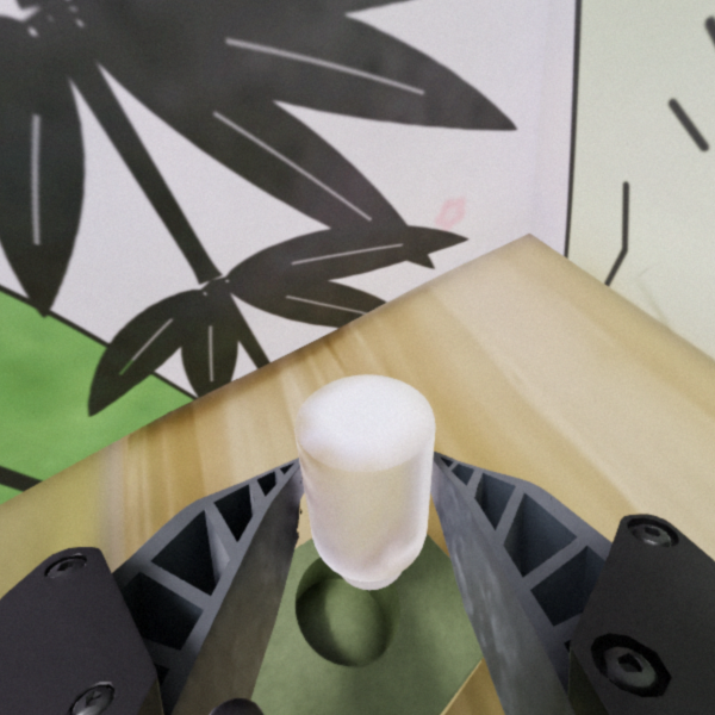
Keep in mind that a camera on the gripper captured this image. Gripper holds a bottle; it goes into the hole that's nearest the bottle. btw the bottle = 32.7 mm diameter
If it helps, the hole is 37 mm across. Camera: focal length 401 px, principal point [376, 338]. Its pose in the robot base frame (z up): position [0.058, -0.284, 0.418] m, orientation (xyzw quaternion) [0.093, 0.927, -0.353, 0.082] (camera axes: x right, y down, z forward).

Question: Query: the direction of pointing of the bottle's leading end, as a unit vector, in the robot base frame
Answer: [0.22, 0.28, -0.93]
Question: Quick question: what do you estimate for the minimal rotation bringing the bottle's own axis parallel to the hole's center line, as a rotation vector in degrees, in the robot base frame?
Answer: [1, -15, -4]
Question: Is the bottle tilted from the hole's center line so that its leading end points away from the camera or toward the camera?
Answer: away
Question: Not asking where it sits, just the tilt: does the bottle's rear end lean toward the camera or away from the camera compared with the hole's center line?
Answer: toward
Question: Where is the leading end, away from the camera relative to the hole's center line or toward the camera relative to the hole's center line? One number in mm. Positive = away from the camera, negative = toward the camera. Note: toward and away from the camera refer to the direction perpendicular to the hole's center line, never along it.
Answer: -1.4
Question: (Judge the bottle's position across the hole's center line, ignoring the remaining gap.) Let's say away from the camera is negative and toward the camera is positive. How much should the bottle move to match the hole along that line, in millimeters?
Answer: -1.4 mm
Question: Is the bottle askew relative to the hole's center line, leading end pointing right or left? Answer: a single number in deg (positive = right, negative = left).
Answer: 13.5
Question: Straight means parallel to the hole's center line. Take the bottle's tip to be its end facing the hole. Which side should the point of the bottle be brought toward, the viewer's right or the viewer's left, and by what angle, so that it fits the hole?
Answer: The viewer's left, 13.5°
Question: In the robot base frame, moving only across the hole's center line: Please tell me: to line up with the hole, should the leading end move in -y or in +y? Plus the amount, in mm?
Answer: -y, 1.4 mm
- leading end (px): [370, 552]
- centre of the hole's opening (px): [349, 601]
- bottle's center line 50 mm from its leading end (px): [365, 432]
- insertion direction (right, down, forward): [-0.24, 0.84, 0.48]
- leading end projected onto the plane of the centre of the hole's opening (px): [349, 606]
